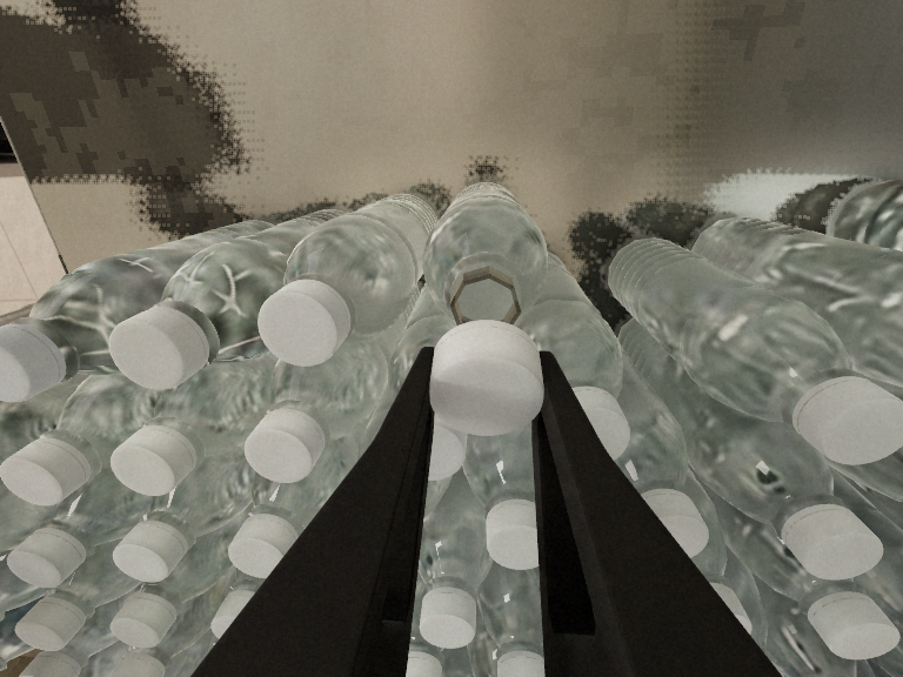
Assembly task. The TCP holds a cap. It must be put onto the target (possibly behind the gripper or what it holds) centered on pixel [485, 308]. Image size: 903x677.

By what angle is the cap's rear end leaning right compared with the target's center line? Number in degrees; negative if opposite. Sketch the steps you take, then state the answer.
Leading end at (485, 361)
10 mm back along its center line: (485, 388)
If it were straight, that would be at (485, 380)
The difference has a component of 0.1 px left
At about 4.07 px/mm, that's 0.1 / 4.07 = 0.0 mm
Its rear end leans asin(0.0 / 10) = 0° that way
Final answer: 0

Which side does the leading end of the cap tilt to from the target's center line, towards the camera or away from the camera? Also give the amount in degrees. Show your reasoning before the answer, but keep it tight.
Leading end at (485, 361)
10 mm back along its center line: (485, 388)
If it were straight, that would be at (485, 380)
The difference has a component of 8.4 px away from the camera
At about 3.5 px/mm, that's 8.4 / 3.5 = 2.4 mm
Its rear end leans asin(2.4 / 10) = 14° that way, so its leading end points towards the camera
Final answer: 14 degrees towards

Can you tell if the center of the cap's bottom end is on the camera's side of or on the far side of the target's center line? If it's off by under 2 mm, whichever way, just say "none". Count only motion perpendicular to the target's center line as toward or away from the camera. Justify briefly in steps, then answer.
Leading end at (485, 361), target at (485, 308)
Gap along the axis ≈ 27.1 mm
Pushed straight on, it lands at (485, 323)
Its miss has a component of 15.0 px away from the camera
Scale that way ≈ 2.86 px/mm
Offset = 15.0 / 2.86 = 5.2 mm
Final answer: Far side
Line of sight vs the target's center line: 20 degrees
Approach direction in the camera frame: [0.07, -0.41, 0.91]
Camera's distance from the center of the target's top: 13.0 cm
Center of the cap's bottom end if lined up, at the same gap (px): (485, 343)
